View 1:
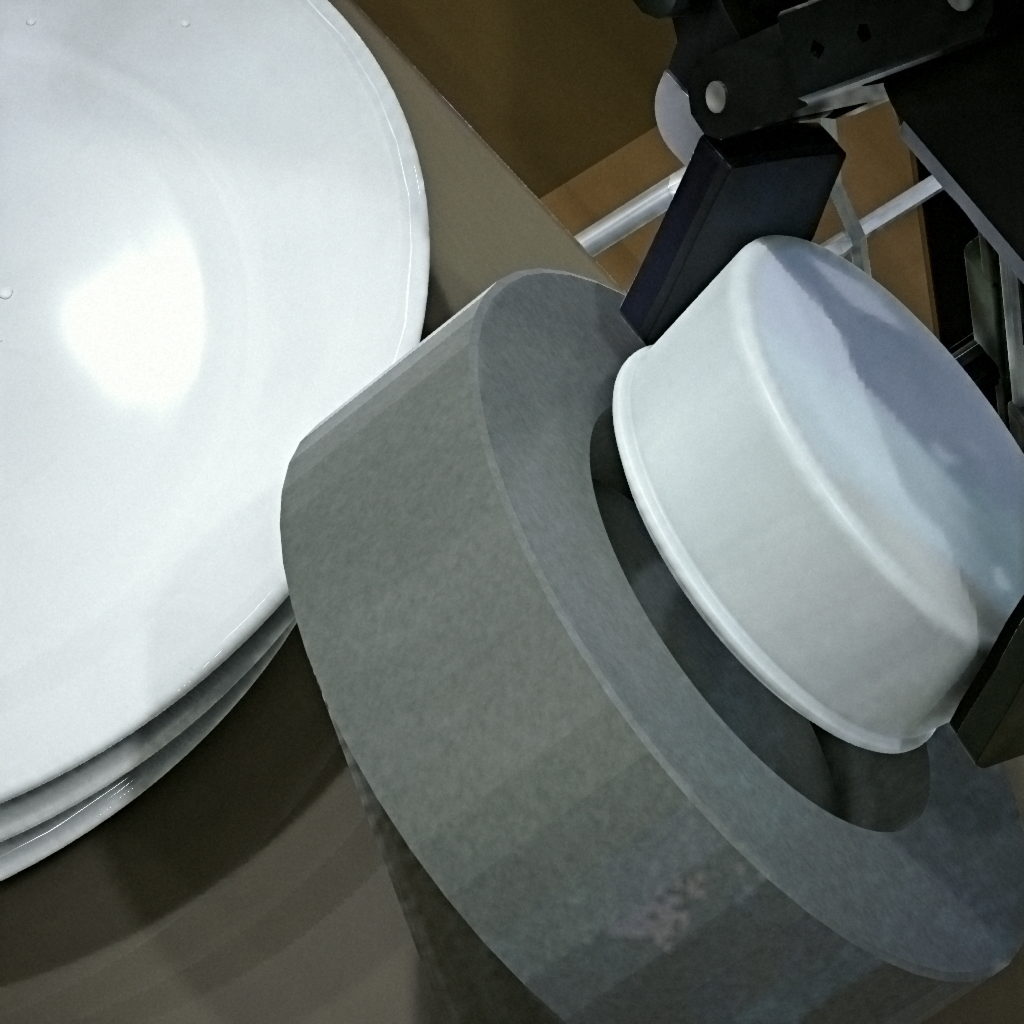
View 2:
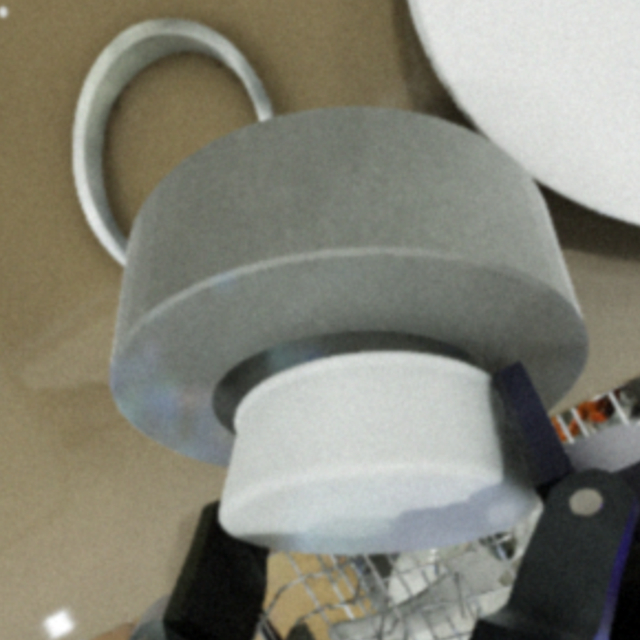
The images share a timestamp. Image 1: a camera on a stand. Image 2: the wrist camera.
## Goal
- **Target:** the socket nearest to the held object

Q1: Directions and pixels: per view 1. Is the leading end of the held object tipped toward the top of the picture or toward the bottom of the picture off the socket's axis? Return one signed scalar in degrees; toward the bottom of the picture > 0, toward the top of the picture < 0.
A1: 0
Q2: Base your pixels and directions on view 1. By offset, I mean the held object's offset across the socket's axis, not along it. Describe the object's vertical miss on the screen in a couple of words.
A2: Too far up
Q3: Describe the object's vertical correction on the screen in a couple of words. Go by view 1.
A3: Move it down
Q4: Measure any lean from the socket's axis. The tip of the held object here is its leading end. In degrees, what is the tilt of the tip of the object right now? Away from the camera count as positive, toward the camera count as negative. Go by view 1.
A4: +2°
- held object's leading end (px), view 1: (766, 556)
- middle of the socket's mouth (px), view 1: (763, 612)
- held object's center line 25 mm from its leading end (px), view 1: (899, 458)
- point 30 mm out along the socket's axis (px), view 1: (926, 494)
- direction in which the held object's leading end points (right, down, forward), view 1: [-0.72, 0.55, 0.43]
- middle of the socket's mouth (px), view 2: (350, 407)
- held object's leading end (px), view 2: (369, 416)
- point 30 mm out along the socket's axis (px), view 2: (359, 516)
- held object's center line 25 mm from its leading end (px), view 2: (376, 510)
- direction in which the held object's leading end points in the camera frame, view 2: [-0.04, -0.89, 0.45]
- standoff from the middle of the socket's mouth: 5.0 mm
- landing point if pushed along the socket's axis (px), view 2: (368, 399)
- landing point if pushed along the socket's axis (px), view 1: (740, 575)
